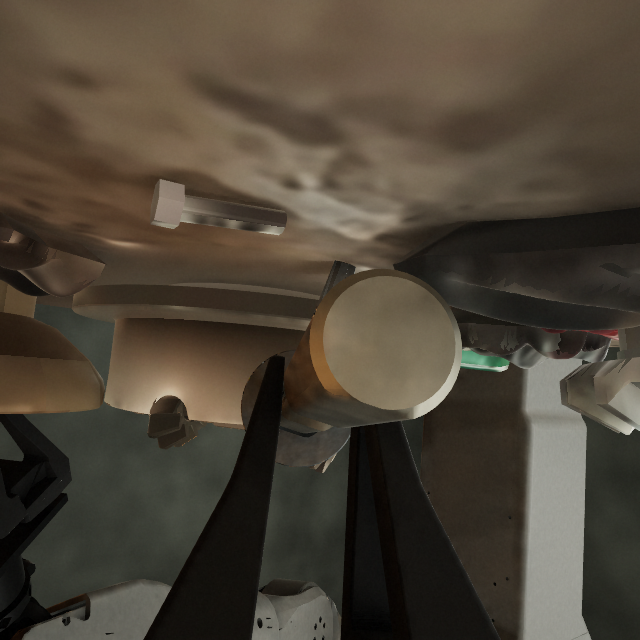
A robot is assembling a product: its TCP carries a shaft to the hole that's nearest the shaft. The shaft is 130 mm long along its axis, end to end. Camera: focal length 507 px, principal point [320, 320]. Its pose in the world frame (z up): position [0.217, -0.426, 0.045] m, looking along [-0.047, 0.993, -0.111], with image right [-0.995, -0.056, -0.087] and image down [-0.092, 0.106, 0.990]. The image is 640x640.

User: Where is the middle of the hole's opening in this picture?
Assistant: [298, 407]
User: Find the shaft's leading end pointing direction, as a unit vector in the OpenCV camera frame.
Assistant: [-0.13, 0.23, 0.96]
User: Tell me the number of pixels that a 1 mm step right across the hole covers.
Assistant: 2.7
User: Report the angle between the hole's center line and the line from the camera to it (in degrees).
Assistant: 5
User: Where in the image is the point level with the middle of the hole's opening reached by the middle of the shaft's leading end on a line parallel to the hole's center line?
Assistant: [297, 406]
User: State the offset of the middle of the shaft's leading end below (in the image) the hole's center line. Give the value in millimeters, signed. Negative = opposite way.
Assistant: -0.3
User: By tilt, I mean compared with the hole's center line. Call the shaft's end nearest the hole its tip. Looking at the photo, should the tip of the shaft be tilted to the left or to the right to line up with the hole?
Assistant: To the right.
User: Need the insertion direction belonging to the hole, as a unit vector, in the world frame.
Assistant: [-0.09, 1.00, 0.00]
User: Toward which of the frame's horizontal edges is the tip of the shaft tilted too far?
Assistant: Toward the bottom edge
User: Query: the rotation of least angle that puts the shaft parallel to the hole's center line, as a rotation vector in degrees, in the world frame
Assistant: [-8, -1, 9]
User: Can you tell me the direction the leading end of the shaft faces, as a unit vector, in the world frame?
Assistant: [0.07, 0.99, 0.13]
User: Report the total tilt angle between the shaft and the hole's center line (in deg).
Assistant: 12
